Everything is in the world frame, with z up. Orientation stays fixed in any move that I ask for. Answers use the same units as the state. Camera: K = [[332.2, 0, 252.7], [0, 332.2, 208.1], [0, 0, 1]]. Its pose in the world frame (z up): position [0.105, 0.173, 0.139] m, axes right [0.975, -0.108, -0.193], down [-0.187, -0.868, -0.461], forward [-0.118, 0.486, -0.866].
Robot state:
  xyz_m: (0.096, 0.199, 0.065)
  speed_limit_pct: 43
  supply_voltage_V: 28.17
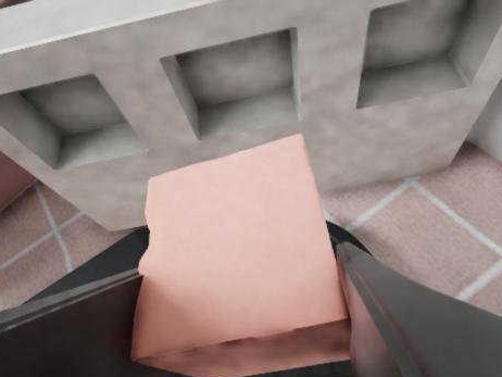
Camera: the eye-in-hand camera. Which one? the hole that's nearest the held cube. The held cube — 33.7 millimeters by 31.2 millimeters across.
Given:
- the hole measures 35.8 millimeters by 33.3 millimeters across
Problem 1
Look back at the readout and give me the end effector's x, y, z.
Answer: (0.096, 0.199, 0.065)
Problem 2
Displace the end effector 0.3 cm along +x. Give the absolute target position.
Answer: (0.099, 0.199, 0.065)
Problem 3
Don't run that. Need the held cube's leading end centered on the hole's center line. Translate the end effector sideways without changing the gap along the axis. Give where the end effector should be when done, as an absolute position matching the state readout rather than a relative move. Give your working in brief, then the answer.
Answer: Now at (0.096, 0.199, 0.065)
Move by (0.002, 0.000, 0.000)
x: 0.096 + 0.002 = 0.098
y: 0.199 + 0.000 = 0.199
z: 0.065 + 0.000 = 0.065
Final answer: (0.098, 0.199, 0.065)
